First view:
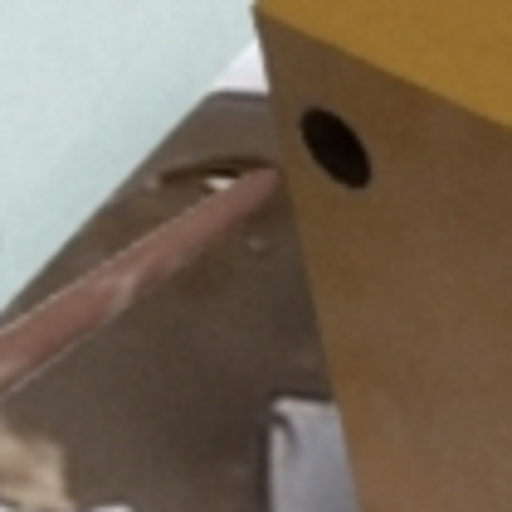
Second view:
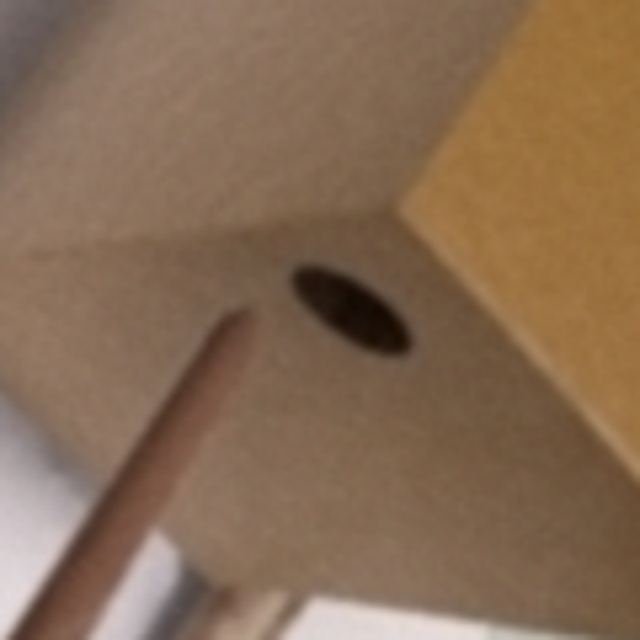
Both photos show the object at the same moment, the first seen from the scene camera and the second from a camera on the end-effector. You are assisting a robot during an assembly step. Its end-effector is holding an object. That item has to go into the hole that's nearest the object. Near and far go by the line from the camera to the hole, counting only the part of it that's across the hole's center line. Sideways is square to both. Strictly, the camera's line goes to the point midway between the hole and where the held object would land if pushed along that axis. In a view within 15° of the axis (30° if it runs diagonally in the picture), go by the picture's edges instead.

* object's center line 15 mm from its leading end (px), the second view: (123, 516)
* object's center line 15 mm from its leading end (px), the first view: (153, 259)
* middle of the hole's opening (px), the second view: (351, 311)
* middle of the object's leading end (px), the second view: (247, 312)
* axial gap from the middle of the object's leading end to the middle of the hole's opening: 4 mm
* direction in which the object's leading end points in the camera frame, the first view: [0.67, -0.48, 0.57]
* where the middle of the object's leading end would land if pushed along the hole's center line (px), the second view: (279, 265)
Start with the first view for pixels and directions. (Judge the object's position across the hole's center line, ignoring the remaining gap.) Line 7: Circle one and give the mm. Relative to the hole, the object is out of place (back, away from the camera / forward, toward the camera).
Back, away from the camera, 5 mm
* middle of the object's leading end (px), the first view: (274, 176)
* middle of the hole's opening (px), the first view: (335, 148)
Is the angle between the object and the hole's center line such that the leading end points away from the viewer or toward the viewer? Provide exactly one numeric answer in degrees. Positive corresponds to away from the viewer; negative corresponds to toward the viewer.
+3
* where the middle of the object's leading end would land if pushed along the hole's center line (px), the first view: (304, 153)
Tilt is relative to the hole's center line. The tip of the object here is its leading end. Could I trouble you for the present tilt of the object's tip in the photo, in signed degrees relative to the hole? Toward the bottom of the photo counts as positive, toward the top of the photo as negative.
+2°
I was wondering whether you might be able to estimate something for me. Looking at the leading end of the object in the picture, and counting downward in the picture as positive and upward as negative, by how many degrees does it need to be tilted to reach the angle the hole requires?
-2°
